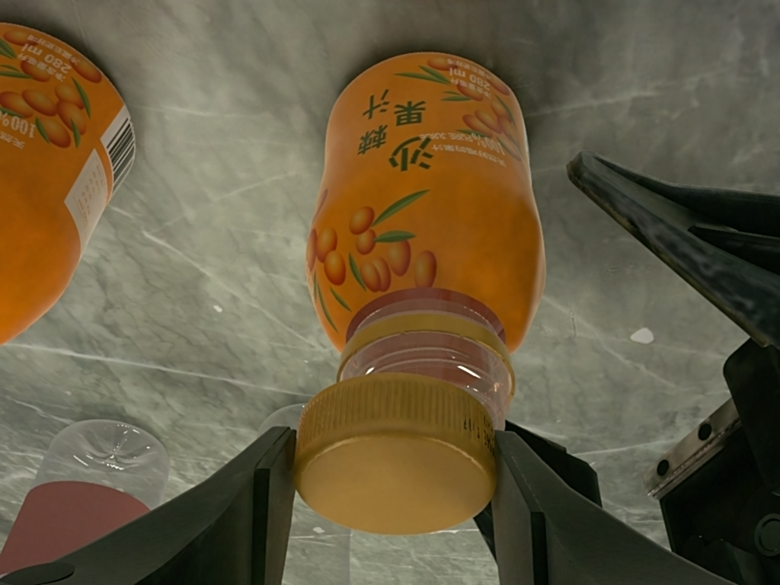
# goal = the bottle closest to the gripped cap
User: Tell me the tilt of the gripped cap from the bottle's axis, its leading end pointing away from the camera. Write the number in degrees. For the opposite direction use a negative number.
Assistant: 1

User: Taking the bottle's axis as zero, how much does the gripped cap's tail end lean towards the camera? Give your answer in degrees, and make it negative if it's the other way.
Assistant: 1

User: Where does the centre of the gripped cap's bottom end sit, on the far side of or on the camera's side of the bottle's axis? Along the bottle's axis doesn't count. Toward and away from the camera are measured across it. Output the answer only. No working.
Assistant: camera's side
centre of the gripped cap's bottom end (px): [395, 434]
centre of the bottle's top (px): [425, 427]
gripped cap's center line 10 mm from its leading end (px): [394, 476]
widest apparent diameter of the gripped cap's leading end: 195 px
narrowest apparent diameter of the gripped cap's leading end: 112 px
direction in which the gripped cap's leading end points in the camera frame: [0.04, -0.69, 0.72]
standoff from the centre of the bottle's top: 4.5 mm
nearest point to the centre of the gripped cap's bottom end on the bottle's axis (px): [425, 445]
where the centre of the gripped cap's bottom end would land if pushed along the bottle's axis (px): [396, 415]
